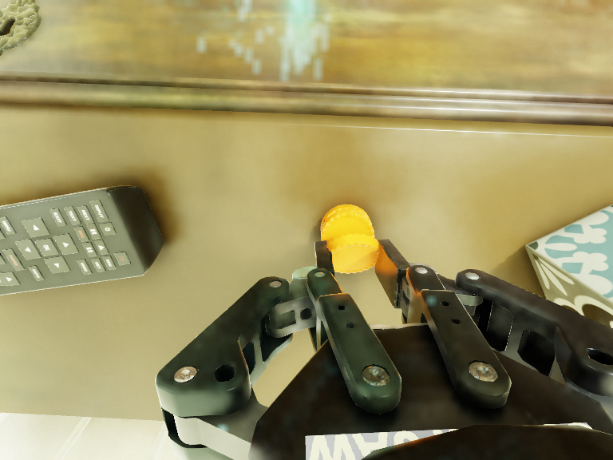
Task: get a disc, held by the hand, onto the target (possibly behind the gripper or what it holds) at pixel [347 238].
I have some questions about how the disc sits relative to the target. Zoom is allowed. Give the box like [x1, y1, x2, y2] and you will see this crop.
[290, 190, 390, 290]
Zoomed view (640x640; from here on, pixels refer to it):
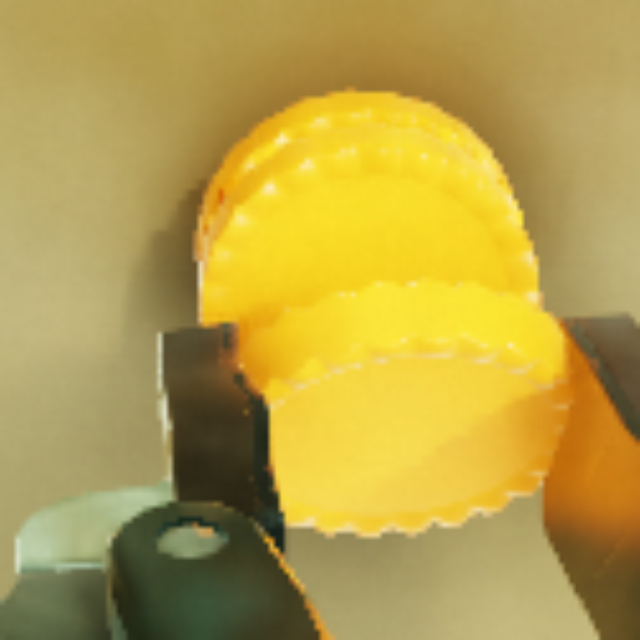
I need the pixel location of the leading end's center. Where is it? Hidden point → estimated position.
[392, 383]
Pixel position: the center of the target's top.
[369, 308]
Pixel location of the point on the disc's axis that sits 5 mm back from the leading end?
[399, 430]
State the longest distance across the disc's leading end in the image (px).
358 px
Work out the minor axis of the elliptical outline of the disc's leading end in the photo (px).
194 px
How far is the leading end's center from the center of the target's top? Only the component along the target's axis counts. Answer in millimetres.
9.5 mm
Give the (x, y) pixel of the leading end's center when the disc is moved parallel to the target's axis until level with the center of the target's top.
[381, 337]
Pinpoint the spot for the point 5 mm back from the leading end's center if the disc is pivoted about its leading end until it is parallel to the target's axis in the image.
[398, 409]
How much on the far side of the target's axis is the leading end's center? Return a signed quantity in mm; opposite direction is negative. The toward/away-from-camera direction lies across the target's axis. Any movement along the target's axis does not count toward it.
3.2
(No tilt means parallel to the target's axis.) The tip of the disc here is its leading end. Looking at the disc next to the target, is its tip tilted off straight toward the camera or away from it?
Its tip is tilted off toward the camera.
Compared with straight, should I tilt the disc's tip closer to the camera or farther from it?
Farther from the camera.
